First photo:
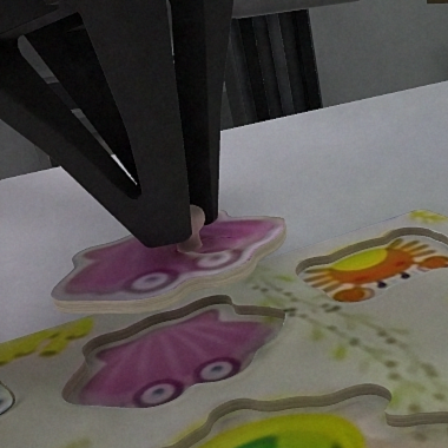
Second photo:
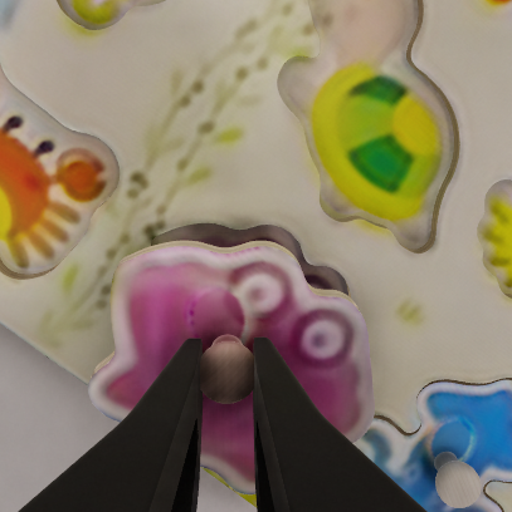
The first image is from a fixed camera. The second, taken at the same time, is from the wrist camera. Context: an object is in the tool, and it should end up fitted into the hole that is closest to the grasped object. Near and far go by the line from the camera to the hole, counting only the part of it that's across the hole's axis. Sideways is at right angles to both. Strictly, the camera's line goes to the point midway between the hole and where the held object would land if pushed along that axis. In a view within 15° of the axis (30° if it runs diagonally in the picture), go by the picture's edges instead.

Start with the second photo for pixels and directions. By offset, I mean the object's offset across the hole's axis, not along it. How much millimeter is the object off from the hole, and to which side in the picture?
3 mm to the left

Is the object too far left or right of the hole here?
left

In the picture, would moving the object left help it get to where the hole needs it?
No

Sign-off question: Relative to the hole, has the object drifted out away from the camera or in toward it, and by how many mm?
In toward the camera, 5 mm
